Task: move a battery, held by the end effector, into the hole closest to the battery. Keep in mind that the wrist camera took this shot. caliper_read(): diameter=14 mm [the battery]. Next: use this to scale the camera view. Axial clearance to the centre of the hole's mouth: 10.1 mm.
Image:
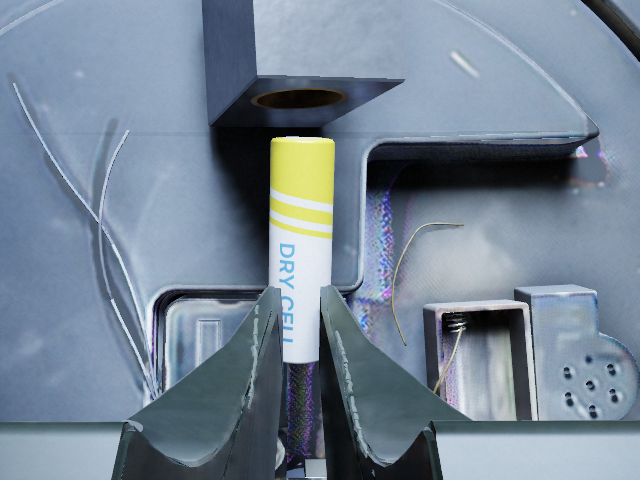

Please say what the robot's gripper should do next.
Tilt the battery's tail end 4 degrees to the right and 11 degrees nearer to the camera, pivoting on its leading end. Move the battery 8.3 mm further from the camera. Then slide it straight in.
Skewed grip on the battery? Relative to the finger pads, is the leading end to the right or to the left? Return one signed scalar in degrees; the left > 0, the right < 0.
-1
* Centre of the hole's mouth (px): (299, 99)
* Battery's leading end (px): (302, 137)
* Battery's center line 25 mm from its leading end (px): (300, 250)
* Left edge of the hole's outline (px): (256, 101)
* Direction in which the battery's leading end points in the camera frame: [0.03, -0.99, -0.17]
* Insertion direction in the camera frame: [-0.05, -1.00, 0.02]
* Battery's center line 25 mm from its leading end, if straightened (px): (309, 252)
